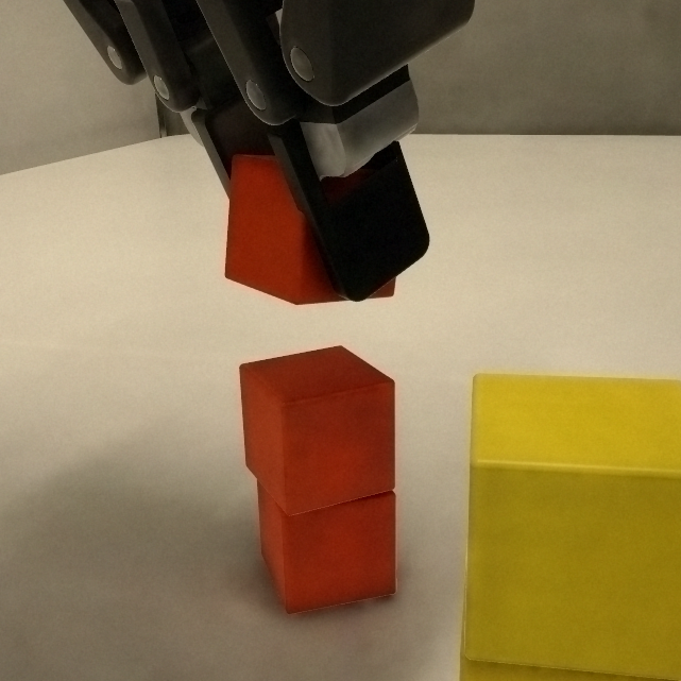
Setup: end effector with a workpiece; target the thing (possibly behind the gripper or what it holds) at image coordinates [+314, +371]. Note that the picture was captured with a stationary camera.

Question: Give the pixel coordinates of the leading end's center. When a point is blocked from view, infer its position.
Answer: (308, 288)
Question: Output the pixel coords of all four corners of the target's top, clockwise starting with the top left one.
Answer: (237, 363), (342, 343), (397, 380), (281, 404)
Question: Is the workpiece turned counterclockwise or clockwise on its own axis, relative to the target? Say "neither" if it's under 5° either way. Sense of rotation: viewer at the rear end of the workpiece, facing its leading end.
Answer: Counterclockwise
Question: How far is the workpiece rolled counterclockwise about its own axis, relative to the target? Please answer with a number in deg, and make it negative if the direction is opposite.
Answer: 14
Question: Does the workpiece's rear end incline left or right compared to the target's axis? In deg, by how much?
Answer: Right, 7°
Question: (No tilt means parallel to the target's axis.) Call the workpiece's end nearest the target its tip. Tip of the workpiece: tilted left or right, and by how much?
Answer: Left by 7°
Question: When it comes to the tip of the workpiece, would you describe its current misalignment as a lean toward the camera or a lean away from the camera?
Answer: Toward
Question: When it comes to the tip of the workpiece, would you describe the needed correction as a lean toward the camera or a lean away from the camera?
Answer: Away
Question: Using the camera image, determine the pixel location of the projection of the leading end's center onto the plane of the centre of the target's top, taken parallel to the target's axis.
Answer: (311, 370)
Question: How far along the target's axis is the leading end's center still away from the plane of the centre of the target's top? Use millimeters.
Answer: 18.2 mm
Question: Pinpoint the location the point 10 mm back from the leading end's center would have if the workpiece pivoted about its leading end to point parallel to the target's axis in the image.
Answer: (306, 240)
